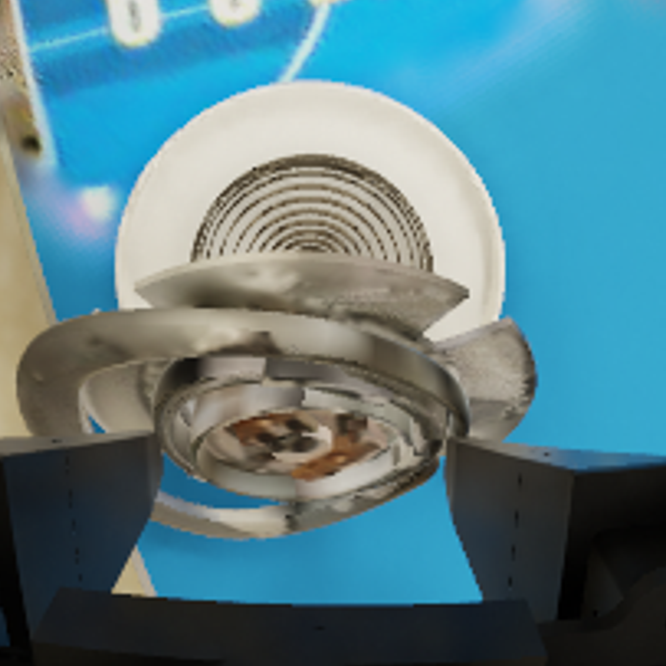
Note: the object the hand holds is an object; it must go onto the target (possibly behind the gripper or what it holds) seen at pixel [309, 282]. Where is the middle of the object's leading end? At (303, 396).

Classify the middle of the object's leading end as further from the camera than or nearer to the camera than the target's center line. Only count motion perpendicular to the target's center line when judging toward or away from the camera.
Further
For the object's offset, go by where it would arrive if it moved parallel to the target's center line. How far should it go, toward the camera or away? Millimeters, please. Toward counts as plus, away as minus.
+9.8 mm
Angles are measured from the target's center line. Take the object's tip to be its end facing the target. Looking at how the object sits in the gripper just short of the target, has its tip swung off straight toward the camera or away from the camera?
Its tip has swung 34° toward the camera.
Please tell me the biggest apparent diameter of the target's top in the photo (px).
391
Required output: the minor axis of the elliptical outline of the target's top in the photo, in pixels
368
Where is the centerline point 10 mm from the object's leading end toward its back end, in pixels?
(302, 437)
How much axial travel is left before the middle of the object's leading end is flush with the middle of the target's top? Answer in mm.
Hard to tell at this size: probably 38 to 62 mm. A closer look would settle it.
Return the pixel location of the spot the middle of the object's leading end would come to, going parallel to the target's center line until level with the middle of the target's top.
(307, 315)
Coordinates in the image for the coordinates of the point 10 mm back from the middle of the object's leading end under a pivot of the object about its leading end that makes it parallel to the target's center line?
(302, 417)
